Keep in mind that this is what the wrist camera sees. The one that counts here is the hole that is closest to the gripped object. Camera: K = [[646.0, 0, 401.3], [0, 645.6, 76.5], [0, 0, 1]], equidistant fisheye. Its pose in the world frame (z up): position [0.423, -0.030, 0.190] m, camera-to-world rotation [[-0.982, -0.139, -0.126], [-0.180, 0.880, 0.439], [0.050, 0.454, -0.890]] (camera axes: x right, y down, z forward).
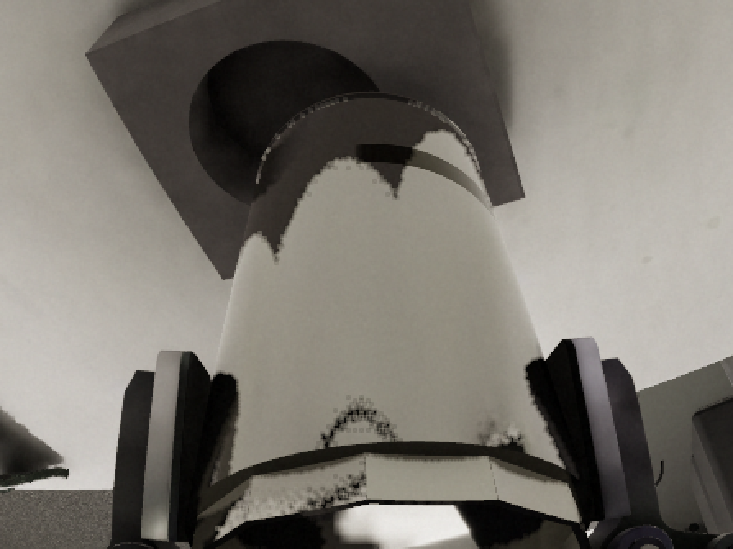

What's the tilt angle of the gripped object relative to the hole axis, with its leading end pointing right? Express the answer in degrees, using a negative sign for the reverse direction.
0
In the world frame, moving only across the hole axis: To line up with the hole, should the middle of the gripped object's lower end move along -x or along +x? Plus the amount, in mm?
+x, 29.2 mm
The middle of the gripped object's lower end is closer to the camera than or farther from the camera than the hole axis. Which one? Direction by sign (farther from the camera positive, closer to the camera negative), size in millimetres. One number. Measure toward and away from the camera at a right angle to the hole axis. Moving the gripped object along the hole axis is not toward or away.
2.0
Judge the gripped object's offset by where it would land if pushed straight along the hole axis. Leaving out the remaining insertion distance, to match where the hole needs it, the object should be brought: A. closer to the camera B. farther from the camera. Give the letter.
A
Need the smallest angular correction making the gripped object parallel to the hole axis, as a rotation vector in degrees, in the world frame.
[-5, 0, 0]
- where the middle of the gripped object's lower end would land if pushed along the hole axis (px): (368, 146)
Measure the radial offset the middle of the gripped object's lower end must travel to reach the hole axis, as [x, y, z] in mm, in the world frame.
[29.2, -0.5, 0.0]
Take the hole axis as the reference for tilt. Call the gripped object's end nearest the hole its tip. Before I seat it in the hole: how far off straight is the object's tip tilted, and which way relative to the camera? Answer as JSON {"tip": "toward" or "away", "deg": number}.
{"tip": "away", "deg": 5}
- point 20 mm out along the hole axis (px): (283, 166)
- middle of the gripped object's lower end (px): (369, 195)
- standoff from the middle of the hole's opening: 28.9 mm
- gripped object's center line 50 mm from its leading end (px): (374, 297)
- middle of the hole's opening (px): (288, 135)
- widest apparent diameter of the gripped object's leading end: 224 px
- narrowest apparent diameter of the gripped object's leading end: 189 px
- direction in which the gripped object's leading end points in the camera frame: [-0.07, -0.37, 0.93]
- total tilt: 5°
